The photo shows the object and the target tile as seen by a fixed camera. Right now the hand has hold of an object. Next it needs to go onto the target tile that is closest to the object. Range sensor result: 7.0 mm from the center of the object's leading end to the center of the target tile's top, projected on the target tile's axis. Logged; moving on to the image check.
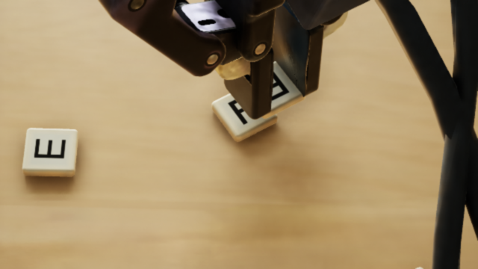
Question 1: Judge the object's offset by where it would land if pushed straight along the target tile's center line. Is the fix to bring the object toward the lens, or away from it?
Toward the lens, 4.2 mm.
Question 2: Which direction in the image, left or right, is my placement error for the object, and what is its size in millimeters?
Right, 9.2 mm
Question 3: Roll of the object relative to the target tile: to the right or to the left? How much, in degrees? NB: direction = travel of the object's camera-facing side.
Left, 1°
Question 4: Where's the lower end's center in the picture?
(271, 92)
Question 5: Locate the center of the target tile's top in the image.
(244, 109)
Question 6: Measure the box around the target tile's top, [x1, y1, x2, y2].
[210, 80, 279, 138]
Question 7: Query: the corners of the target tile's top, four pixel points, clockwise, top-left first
(210, 101), (252, 80), (279, 116), (236, 138)
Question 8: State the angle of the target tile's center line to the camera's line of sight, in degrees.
34°
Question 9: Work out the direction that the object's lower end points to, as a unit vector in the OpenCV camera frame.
[-0.04, 0.54, 0.84]
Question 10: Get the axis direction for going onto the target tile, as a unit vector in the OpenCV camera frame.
[-0.05, 0.53, 0.84]
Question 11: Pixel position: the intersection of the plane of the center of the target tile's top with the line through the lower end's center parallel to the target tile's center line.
(270, 102)
